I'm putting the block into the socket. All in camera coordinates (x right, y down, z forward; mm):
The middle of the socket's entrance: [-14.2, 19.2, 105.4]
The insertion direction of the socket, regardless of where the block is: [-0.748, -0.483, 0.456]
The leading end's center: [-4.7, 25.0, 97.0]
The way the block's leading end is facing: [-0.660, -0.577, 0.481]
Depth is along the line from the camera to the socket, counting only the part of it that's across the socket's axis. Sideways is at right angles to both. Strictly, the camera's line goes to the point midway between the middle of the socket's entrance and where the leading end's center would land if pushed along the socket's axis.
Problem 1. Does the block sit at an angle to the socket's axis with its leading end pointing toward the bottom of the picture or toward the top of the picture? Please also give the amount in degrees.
8° up
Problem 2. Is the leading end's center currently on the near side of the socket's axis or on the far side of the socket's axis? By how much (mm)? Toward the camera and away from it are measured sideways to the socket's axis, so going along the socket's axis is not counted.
2 mm to the near side
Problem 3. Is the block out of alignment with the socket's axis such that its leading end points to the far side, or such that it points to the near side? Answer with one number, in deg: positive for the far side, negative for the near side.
0
